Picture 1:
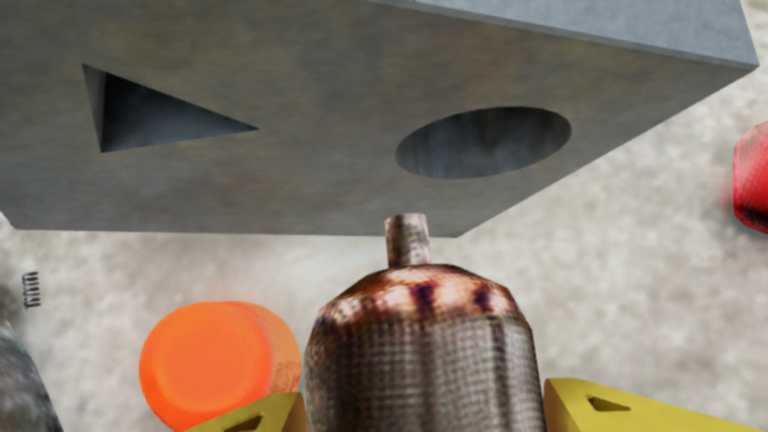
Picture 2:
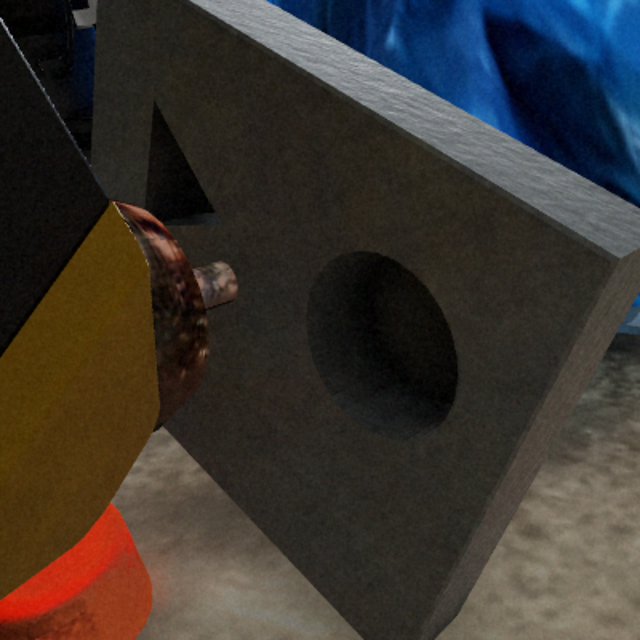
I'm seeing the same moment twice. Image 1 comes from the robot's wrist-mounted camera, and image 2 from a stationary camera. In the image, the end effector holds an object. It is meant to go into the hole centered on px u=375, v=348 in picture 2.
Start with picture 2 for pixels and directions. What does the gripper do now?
Shift the object 19 mm toward the bottom of the picture and 9 mm to the near side. Then guide it straight in.
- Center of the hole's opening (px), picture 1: x=481, y=148
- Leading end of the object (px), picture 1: x=405, y=219
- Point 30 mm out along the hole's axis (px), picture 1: x=503, y=302
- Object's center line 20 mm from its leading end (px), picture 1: x=416, y=343
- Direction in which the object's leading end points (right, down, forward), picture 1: [-0.07, -0.96, 0.29]
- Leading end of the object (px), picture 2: x=224, y=281
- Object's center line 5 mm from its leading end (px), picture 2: x=196, y=289
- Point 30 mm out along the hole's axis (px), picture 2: x=229, y=418
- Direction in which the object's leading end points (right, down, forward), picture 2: [0.62, -0.27, 0.73]
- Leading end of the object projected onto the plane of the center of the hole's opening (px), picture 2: x=303, y=258
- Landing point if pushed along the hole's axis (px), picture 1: x=396, y=125
